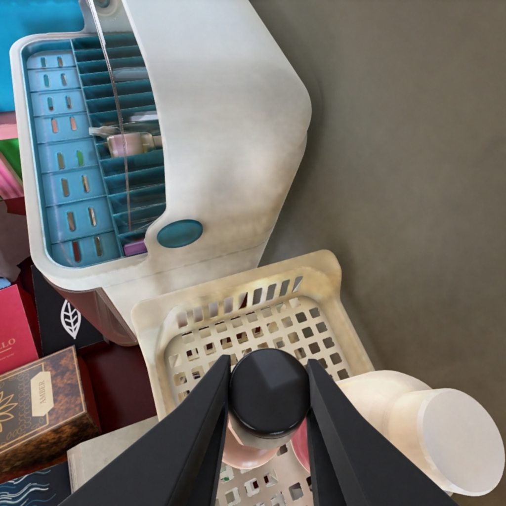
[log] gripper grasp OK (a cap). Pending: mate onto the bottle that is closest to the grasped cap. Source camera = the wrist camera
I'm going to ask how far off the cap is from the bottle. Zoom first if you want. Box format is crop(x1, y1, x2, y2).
crop(200, 340, 320, 460)
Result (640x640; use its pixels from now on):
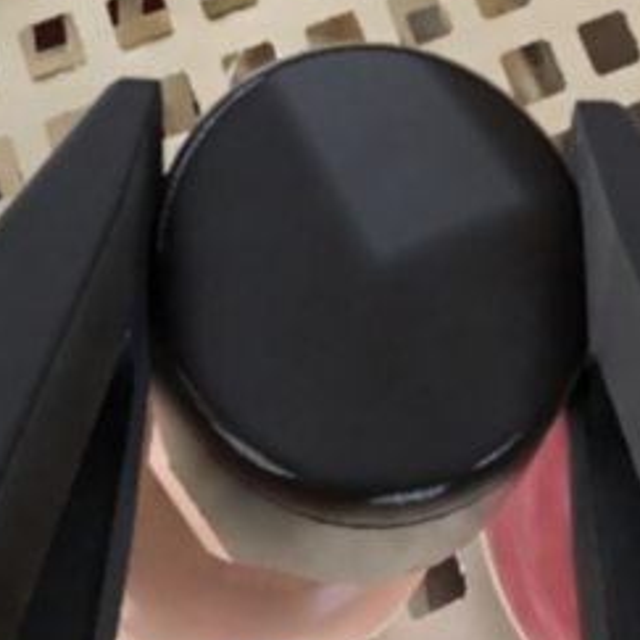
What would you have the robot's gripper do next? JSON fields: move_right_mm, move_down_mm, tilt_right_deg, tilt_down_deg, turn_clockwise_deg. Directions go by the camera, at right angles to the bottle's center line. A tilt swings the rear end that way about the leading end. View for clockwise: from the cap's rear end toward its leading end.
{"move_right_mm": 1.9, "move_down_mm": 4.0, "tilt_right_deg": 10, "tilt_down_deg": 14, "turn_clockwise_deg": 0}
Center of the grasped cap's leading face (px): [347, 353]
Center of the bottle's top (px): [300, 422]
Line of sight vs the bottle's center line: 10°
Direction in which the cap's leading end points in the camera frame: [0.01, 0.66, 0.75]
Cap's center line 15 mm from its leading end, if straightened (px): [398, 343]
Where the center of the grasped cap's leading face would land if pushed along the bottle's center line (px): [277, 367]
